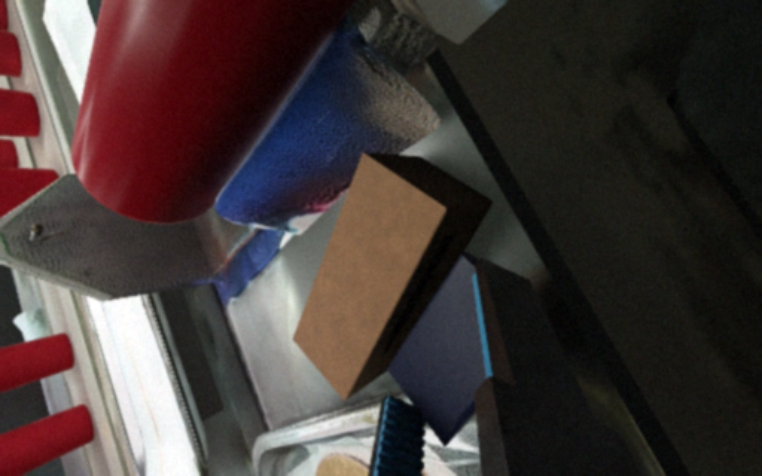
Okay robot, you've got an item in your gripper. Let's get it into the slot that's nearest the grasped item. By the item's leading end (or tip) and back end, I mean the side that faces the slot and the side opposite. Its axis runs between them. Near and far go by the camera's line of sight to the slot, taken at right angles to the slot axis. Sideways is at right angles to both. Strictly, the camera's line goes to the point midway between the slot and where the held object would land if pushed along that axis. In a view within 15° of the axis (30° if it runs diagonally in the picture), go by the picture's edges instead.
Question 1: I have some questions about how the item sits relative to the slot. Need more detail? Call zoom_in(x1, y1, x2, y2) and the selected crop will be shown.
zoom_in(300, 180, 570, 450)
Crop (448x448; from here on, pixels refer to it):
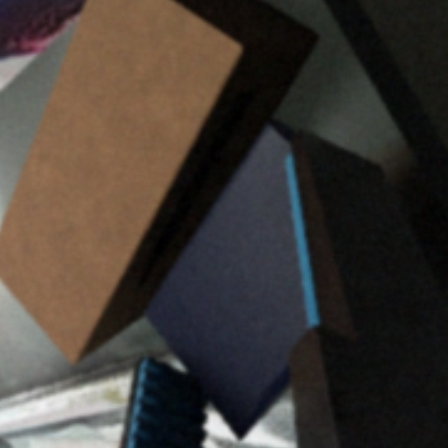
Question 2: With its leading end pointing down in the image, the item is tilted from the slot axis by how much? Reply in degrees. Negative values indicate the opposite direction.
-6
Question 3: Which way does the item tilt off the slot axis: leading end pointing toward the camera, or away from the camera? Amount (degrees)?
5 degrees away
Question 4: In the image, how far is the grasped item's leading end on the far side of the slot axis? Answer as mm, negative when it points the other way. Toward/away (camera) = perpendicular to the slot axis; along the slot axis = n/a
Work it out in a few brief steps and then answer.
Leading end at (201, 226), slot at (187, 200)
Gap along the axis ≈ 8.7 mm
Pushed straight in, it lands at (173, 202)
Its miss has a component of 9.4 px toward the camera
Scale that way ≈ 1.22 px/mm
Offset = 9.4 / 1.22 = 7.7 mm
Final answer: -7.7
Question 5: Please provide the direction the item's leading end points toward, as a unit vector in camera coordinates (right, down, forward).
[-0.59, -0.61, 0.53]
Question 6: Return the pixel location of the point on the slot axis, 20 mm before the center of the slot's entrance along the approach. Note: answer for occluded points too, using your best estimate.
(250, 255)
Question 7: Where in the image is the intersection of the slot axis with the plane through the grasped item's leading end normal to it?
(213, 223)
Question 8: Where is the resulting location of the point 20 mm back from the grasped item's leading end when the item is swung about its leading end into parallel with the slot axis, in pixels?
(270, 287)
